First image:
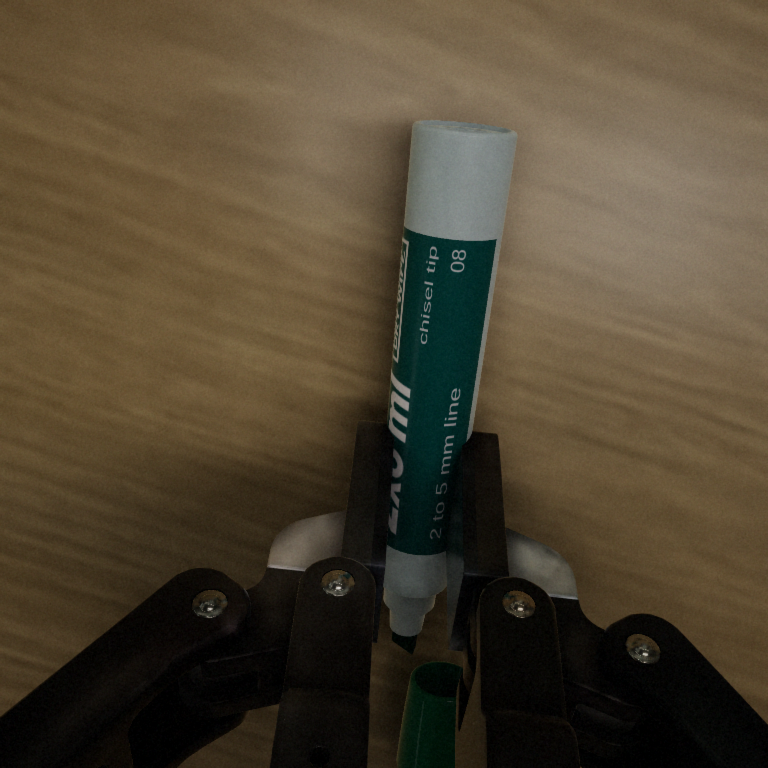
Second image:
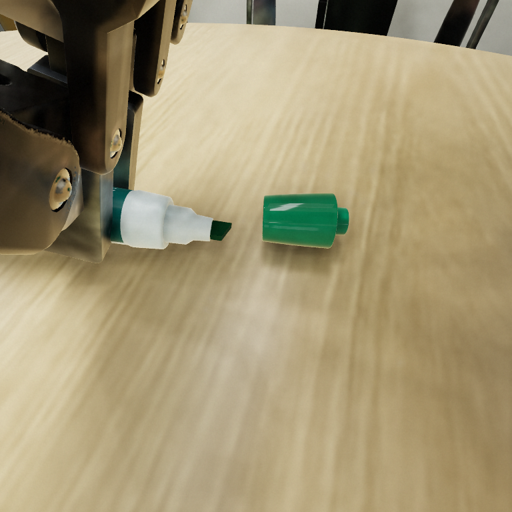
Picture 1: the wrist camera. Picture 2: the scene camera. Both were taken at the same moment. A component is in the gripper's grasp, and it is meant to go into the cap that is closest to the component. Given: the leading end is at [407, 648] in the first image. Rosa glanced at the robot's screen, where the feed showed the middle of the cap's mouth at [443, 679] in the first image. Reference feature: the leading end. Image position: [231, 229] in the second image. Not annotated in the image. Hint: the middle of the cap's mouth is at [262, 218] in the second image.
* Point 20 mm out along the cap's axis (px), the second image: [204, 216]
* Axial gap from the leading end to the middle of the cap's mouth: 9.9 mm

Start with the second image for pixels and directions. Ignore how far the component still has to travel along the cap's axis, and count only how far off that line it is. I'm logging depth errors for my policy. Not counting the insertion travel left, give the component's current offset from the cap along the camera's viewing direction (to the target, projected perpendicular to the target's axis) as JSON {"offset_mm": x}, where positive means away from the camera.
{"offset_mm": -9.3}
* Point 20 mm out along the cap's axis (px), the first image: [451, 601]

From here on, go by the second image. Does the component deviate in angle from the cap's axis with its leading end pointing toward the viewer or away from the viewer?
Away

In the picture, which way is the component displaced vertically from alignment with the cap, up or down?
Down
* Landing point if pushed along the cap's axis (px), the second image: [262, 230]
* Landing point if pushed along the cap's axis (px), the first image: [404, 687]
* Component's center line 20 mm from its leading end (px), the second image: [166, 220]
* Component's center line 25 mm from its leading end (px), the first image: [419, 554]

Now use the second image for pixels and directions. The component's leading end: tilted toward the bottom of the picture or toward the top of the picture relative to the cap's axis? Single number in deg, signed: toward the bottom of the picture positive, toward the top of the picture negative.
6.4

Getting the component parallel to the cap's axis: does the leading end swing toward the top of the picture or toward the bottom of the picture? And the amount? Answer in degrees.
6.4 degrees up
